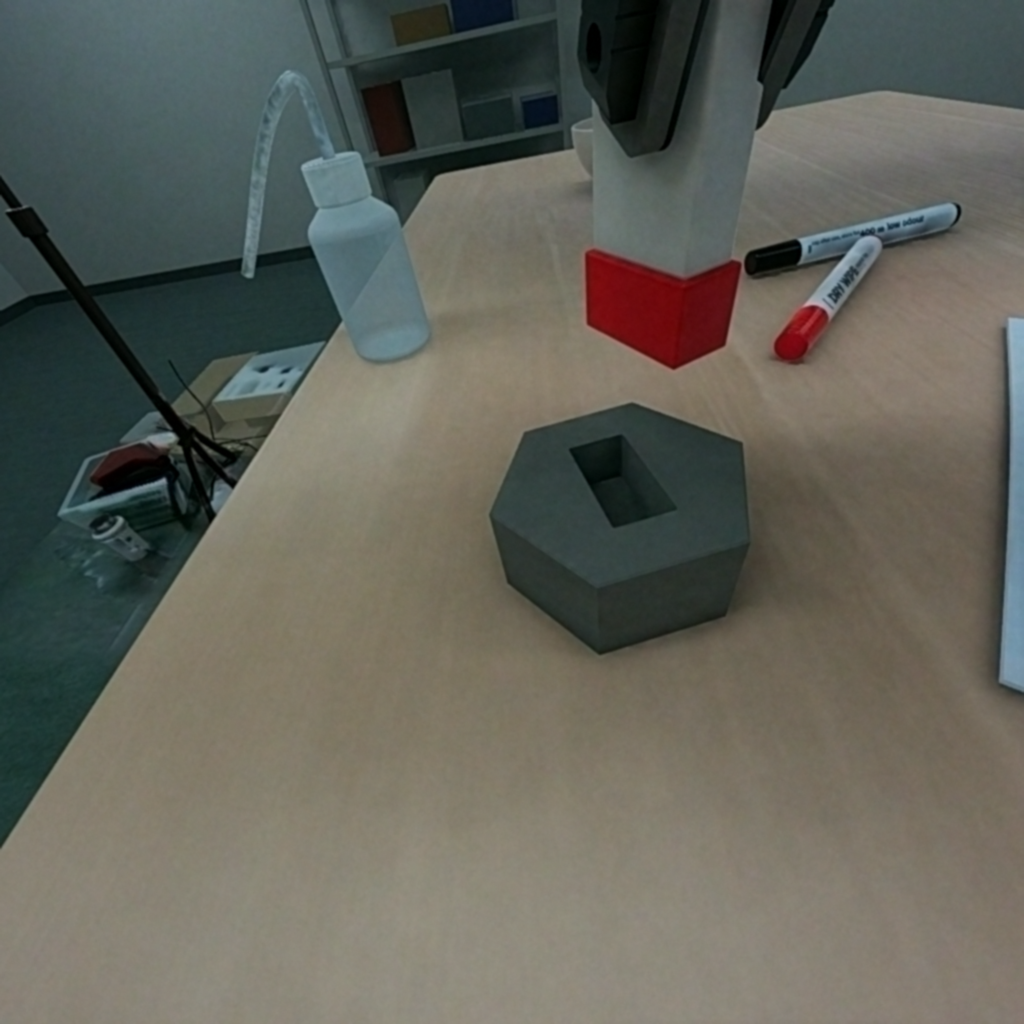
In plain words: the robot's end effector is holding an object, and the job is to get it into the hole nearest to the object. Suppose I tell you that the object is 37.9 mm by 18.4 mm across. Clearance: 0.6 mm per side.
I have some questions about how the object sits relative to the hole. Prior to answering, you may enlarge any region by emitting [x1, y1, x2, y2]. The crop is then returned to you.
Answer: [380, 140, 910, 670]
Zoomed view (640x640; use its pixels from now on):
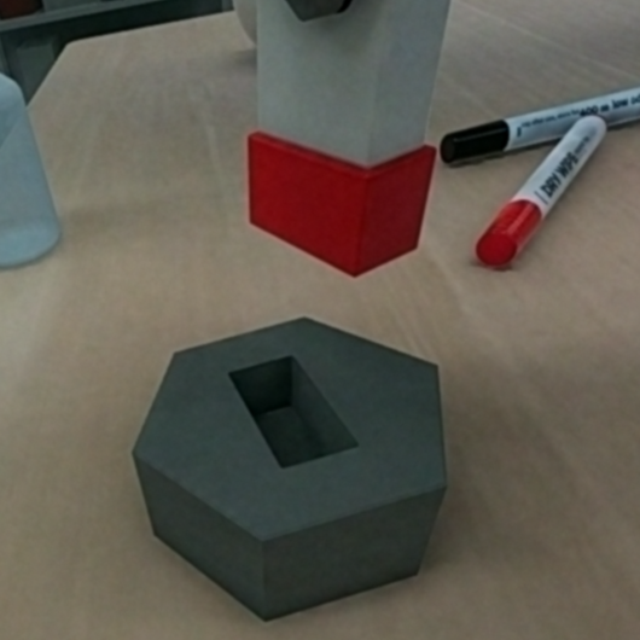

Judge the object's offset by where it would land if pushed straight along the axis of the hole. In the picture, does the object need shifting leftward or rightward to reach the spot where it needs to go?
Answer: It needs shifting leftward.

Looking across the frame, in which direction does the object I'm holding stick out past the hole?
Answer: To the right.

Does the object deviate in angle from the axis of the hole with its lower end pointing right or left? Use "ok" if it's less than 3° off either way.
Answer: ok

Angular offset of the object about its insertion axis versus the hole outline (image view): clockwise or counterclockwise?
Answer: counterclockwise

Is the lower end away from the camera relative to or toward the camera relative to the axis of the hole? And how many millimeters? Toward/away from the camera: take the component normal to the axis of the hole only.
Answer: away, 22 mm

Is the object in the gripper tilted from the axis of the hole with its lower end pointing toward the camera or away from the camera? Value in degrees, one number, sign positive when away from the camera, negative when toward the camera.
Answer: 0
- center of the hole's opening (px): (287, 406)
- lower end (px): (326, 236)
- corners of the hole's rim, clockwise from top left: (226, 372), (292, 354), (360, 446), (281, 469)
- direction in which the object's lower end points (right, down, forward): [0.14, 0.69, 0.71]
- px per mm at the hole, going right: 4.0
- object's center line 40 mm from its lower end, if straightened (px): (340, 28)
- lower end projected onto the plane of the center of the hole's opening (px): (319, 355)
